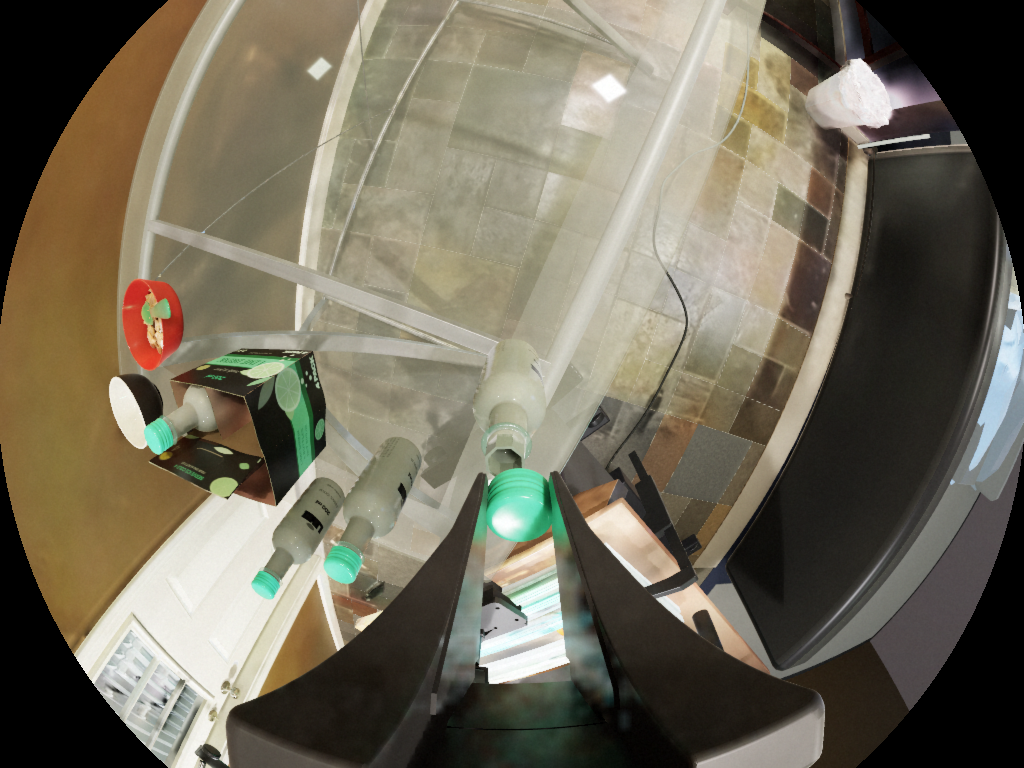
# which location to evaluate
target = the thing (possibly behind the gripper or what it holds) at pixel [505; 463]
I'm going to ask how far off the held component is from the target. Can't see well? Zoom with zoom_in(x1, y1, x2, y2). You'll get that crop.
zoom_in(460, 390, 610, 540)
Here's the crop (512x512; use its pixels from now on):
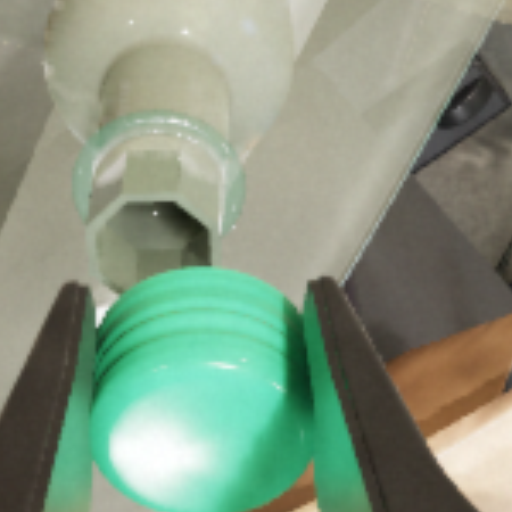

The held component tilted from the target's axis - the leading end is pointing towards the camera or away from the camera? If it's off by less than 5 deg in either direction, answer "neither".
neither

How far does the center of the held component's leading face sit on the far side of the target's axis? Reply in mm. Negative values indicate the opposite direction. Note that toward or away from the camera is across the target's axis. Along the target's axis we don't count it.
-5.2

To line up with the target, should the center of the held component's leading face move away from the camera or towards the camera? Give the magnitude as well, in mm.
5.2 mm away

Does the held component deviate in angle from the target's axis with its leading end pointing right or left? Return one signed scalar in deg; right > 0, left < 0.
-1

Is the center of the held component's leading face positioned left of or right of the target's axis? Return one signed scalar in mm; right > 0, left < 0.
6.8

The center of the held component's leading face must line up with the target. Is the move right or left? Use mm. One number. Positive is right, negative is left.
-6.8

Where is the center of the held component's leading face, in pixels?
[201, 353]

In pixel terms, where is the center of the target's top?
[153, 250]

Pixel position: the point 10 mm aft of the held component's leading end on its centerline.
[202, 409]

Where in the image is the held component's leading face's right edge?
[309, 355]

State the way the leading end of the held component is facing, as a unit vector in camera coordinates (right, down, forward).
[0.01, -0.37, 0.93]

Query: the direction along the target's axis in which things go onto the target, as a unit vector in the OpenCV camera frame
[0.03, -0.35, 0.94]

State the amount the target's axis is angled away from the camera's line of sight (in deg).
33

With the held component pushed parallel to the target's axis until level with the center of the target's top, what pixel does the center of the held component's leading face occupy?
[203, 221]

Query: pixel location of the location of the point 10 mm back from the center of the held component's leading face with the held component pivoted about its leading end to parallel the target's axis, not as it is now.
[201, 407]
